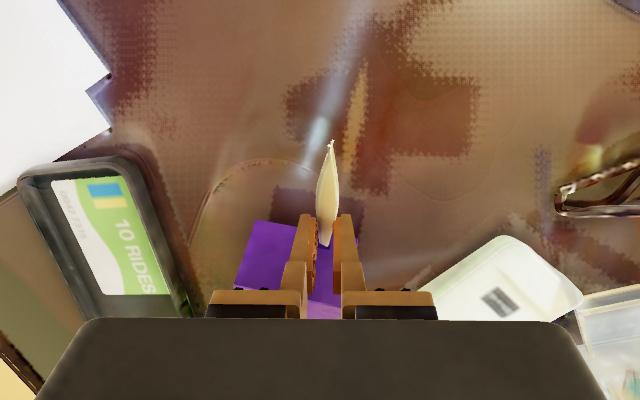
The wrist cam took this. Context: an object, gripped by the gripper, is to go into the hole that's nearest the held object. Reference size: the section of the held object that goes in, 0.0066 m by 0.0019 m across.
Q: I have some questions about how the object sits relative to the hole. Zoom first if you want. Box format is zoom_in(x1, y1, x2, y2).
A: zoom_in(270, 200, 370, 300)
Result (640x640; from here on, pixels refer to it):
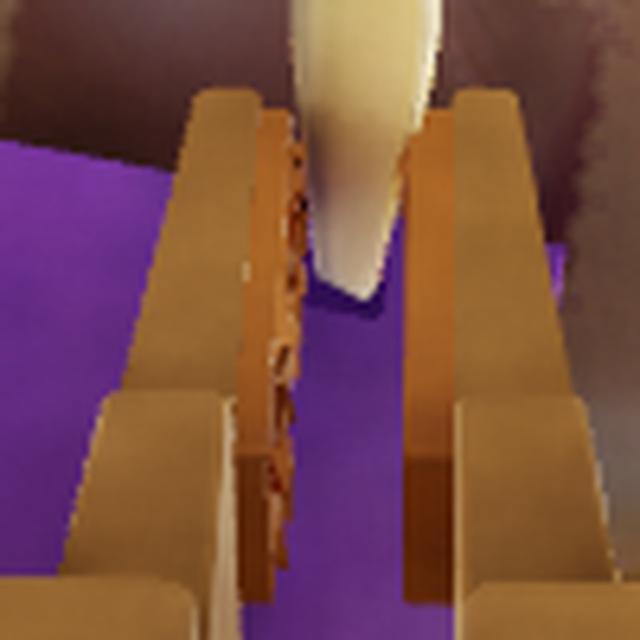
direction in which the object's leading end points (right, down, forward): [-0.03, 0.57, 0.82]
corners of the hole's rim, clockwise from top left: [274, 243], [394, 265], [382, 321], [260, 297]
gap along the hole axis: 16 mm
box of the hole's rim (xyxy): [260, 243, 394, 321]
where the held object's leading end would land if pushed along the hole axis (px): [343, 380]
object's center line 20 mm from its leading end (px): [355, 130]
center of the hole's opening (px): [327, 281]
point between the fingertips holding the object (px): [357, 176]
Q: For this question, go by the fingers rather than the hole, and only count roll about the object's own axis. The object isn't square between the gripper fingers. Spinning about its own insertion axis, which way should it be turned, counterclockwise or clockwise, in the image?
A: counterclockwise
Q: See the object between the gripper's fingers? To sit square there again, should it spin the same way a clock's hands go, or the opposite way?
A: It should spin the opposite way to a clock's hands, by 27°.
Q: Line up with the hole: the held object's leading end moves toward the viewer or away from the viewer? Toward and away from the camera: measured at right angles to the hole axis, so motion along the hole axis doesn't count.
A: away
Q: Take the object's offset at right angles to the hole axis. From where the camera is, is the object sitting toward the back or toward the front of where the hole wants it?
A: front
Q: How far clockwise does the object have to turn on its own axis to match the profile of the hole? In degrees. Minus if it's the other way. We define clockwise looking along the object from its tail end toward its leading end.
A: -16
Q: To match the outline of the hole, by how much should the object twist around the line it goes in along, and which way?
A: Anticlockwise, 16°.
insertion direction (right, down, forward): [0.00, 0.55, 0.84]
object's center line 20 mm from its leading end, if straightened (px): [347, 138]
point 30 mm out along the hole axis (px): [329, 80]
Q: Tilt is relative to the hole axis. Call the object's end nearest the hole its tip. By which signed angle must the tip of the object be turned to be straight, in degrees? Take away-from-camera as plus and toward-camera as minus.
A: +2°
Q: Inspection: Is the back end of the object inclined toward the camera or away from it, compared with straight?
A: The back end is inclined 2° away from the camera.
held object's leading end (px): [345, 279]
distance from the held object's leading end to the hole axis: 9 mm
